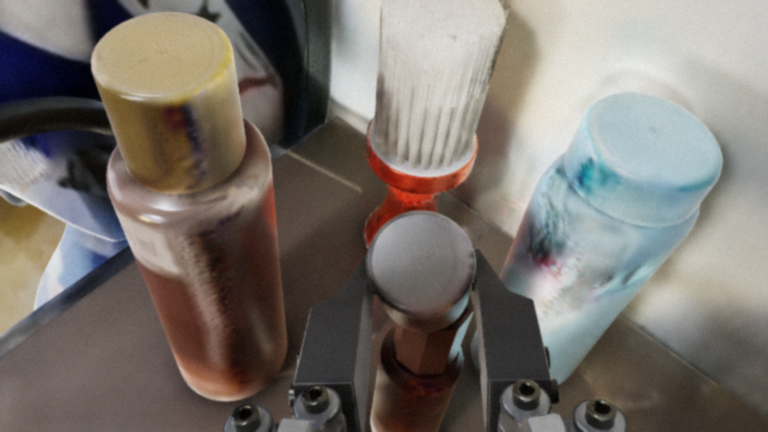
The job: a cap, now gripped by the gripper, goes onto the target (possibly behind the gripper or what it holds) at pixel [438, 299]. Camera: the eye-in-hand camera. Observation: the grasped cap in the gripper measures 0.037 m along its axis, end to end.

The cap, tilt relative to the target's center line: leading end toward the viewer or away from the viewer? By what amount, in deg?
22° away
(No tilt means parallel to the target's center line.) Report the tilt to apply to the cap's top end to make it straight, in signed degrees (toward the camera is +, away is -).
-22°
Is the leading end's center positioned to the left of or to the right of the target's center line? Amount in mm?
5.4 mm left
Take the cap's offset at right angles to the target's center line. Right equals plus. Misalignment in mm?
-5.4 mm
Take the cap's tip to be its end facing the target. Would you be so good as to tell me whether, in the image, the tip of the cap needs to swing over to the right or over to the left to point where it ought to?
It needs to swing 4° over to the left.
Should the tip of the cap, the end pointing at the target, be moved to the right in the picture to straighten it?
No
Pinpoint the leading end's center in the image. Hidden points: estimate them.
(424, 287)
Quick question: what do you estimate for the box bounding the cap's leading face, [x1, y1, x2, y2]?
[379, 244, 469, 332]
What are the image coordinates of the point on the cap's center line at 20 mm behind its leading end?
(421, 273)
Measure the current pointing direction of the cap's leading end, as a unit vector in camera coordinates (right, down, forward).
[0.10, 0.31, 0.95]
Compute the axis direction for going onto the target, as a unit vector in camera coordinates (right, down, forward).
[-0.07, 0.62, 0.78]
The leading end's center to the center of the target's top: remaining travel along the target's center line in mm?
5.8 mm
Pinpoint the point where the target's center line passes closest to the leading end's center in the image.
(440, 290)
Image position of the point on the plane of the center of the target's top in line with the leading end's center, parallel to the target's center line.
(421, 296)
